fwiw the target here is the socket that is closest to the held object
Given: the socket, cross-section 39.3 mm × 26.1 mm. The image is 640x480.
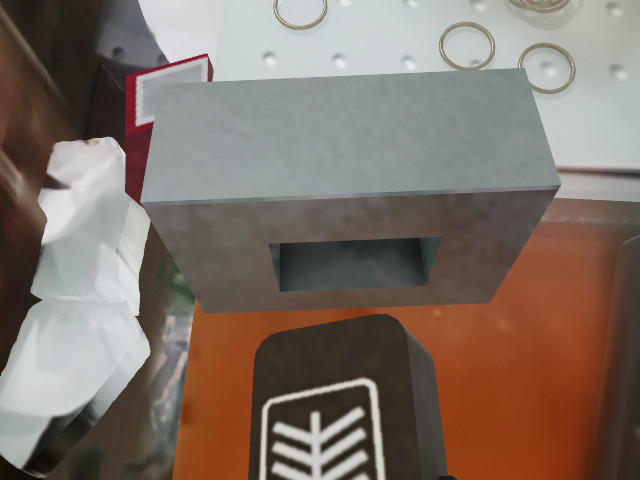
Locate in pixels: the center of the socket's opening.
(353, 266)

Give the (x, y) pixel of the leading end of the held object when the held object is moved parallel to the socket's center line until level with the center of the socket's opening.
(340, 266)

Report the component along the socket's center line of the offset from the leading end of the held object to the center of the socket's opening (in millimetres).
18.2

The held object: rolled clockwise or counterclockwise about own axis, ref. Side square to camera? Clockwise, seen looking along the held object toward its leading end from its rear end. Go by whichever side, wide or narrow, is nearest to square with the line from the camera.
counterclockwise

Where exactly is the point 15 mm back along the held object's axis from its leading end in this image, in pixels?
(348, 404)

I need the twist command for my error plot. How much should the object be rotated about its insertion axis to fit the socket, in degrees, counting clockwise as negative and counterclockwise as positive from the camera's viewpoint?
-23°

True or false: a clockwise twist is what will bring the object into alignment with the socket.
True

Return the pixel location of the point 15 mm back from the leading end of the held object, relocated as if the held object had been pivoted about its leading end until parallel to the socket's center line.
(347, 404)

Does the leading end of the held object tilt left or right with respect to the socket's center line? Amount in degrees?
0 degrees

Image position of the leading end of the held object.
(344, 337)

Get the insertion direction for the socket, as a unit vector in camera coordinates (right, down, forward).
[-0.03, -0.86, 0.50]

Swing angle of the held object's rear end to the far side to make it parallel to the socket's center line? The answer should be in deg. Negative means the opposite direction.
-1

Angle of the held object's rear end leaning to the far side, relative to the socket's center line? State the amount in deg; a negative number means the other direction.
+1
